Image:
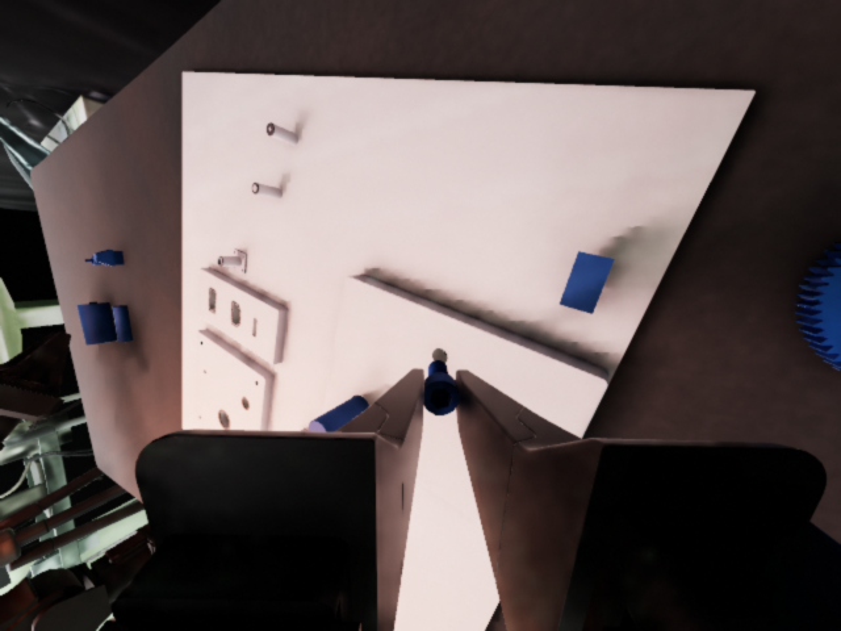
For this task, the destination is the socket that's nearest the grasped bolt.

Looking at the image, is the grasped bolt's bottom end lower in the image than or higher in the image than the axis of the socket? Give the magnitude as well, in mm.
5.8 mm higher
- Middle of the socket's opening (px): (439, 356)
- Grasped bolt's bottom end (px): (437, 368)
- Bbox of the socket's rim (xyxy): [432, 348, 447, 364]
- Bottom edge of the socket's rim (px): (439, 364)
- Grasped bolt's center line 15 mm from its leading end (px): (439, 382)
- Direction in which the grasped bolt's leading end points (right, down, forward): [0.02, -0.18, 0.98]
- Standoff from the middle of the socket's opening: 31.7 mm
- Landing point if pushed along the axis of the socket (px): (464, 349)
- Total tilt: 28°
